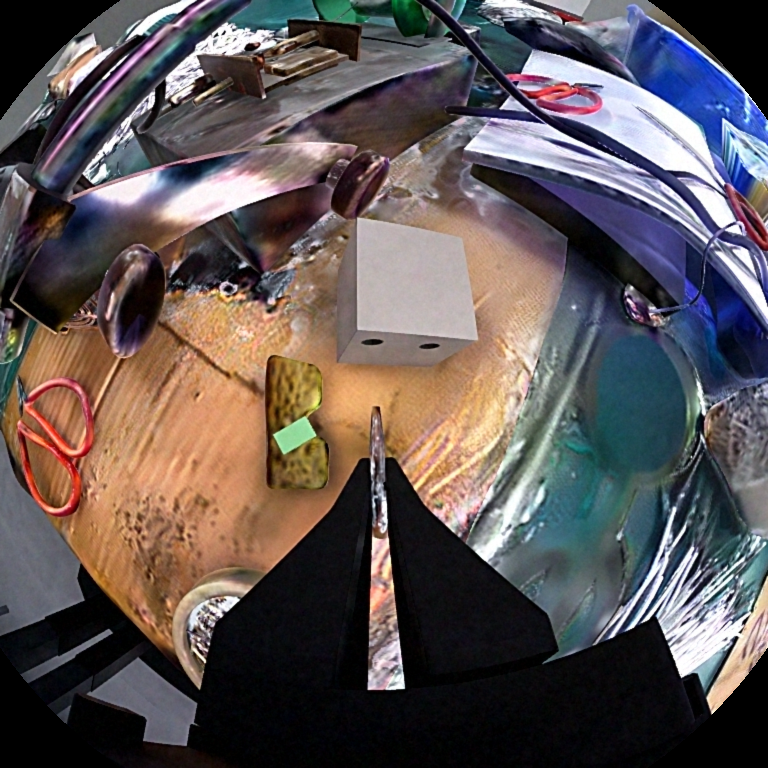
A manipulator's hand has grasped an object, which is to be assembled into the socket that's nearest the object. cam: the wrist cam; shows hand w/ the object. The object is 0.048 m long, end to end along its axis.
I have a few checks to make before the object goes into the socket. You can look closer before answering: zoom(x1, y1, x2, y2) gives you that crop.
zoom(270, 260, 470, 460)
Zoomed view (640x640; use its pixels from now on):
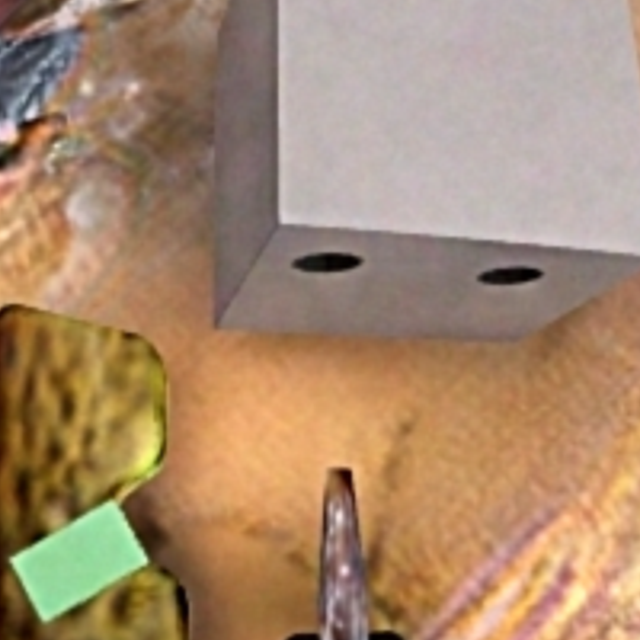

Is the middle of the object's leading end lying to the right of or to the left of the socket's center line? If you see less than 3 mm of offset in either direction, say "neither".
neither

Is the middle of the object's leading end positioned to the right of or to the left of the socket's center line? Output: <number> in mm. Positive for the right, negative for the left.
1

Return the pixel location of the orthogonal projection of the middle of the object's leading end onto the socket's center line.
[333, 471]

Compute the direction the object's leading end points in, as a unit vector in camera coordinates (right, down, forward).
[-0.03, -1.00, -0.04]

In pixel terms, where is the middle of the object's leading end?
[338, 467]

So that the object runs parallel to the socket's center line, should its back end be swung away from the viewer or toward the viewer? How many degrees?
Toward, 14°

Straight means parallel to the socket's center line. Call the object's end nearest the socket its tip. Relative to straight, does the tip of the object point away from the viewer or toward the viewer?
toward

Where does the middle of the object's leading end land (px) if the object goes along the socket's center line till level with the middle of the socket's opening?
[332, 254]

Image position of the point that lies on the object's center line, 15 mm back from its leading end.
[342, 608]

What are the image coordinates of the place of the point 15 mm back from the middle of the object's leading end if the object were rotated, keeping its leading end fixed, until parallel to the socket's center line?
[343, 612]

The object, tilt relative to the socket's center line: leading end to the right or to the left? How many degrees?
0°

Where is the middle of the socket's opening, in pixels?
[327, 263]

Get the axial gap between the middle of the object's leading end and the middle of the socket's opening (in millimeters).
23 mm
